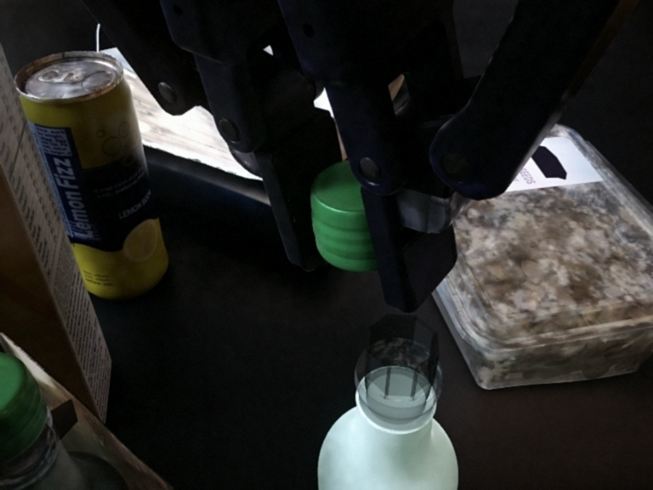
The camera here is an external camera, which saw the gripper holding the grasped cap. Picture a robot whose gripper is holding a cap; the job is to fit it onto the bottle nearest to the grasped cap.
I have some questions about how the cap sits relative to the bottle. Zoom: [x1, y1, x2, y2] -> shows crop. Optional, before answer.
[240, 160, 480, 400]
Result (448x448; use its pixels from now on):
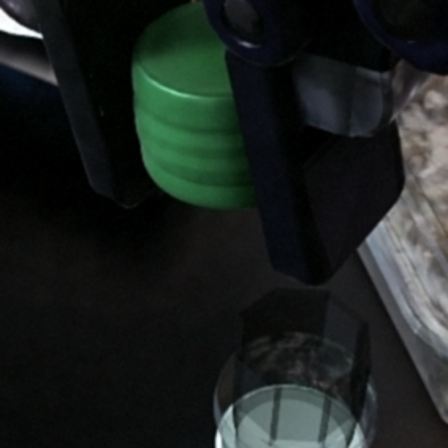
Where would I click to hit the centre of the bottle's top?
[303, 338]
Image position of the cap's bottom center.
[236, 153]
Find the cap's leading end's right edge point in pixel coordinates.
[333, 152]
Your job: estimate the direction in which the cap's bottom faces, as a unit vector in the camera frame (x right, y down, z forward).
[0.10, 0.79, 0.61]
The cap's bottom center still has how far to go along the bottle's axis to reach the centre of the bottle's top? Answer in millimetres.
32 mm
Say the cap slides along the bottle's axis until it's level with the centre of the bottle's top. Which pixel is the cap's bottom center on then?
[228, 308]
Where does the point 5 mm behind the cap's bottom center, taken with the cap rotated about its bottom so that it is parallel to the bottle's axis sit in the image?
[238, 124]
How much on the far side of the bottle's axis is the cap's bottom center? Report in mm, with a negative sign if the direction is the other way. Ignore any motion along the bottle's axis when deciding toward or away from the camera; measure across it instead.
4
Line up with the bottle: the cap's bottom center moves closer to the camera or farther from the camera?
closer
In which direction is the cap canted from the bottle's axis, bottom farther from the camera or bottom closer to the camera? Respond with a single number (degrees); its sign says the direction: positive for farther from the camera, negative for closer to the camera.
-4
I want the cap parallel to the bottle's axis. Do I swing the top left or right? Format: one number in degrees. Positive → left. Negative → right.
-6
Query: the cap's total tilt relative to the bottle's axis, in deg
7
